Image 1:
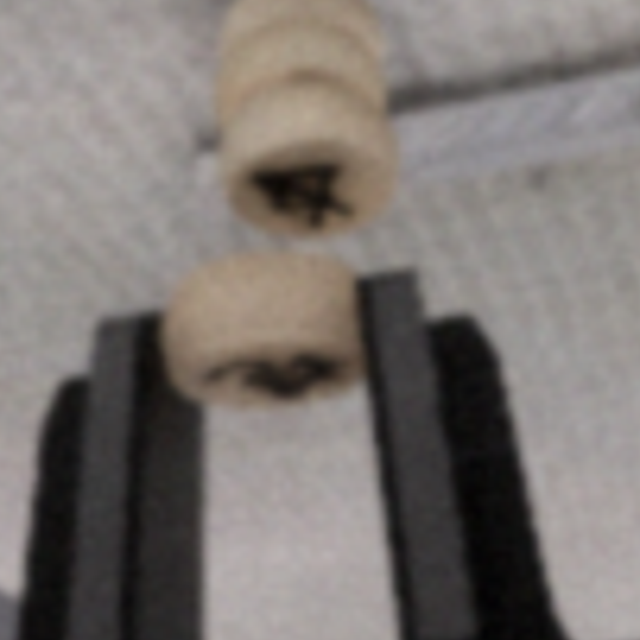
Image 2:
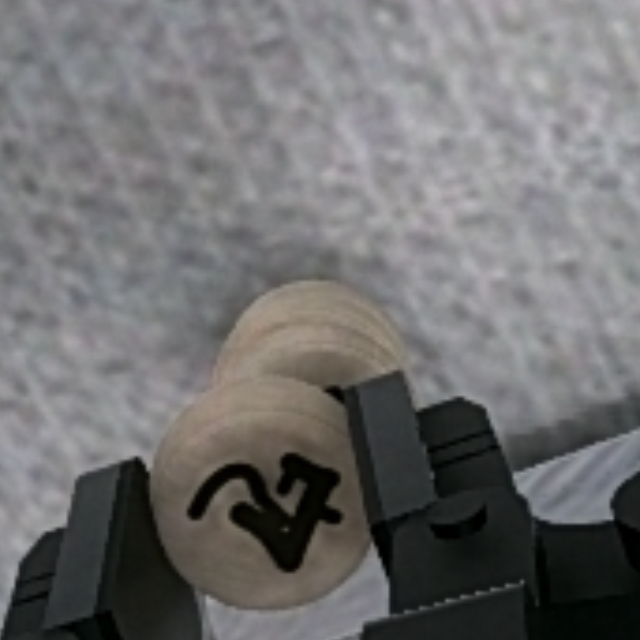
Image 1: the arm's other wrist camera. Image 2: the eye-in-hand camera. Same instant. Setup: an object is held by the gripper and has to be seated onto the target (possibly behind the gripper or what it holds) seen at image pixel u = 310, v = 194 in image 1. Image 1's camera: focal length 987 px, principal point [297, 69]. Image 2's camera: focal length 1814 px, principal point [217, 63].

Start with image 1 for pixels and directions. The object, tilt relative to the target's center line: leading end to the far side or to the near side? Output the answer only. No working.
Near side
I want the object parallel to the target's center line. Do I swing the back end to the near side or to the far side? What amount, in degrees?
7° to the near side
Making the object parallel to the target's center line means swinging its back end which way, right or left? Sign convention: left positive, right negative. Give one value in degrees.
2
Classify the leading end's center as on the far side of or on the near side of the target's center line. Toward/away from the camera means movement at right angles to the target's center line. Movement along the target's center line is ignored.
Near side
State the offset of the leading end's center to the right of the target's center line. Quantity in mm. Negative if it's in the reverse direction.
-6.0
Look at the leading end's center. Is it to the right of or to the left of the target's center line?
Left
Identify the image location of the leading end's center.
[267, 288]
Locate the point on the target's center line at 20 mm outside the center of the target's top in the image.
[319, 328]
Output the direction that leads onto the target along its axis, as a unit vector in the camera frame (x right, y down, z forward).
[-0.04, -0.72, 0.69]
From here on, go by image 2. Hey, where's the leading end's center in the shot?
[264, 468]
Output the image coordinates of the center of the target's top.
[319, 441]
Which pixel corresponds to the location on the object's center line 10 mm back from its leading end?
[267, 512]
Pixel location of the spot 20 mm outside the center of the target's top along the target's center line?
[322, 504]
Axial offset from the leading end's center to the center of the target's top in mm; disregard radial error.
16.3 mm
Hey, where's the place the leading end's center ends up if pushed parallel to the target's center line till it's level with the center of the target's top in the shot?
[265, 419]
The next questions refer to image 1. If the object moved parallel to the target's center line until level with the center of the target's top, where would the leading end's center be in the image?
[265, 180]
